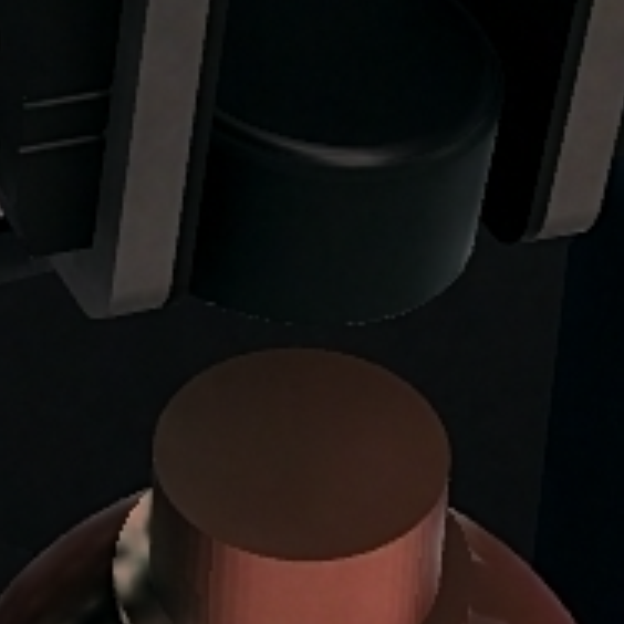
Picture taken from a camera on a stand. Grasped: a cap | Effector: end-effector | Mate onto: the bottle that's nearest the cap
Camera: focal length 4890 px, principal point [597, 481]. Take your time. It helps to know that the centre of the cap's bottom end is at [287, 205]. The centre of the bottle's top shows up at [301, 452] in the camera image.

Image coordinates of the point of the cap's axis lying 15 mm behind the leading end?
[317, 57]
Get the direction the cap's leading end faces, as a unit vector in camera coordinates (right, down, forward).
[-0.20, 0.74, 0.64]
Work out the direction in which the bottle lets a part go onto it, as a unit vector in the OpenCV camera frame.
[-0.09, 0.69, 0.72]
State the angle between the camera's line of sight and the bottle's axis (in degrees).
44°
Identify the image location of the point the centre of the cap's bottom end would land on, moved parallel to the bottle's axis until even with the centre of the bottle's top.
[275, 422]
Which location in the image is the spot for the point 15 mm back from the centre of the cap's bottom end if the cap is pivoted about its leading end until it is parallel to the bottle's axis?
[295, 65]
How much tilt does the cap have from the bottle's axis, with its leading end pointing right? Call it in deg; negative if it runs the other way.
-6
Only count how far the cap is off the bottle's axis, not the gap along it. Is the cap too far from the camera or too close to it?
Too far from the camera, by 3.3 mm.
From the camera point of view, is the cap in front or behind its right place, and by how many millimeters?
Behind, 3.3 mm
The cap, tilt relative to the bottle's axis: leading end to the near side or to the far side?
near side
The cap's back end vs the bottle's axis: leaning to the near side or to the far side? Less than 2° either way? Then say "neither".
far side
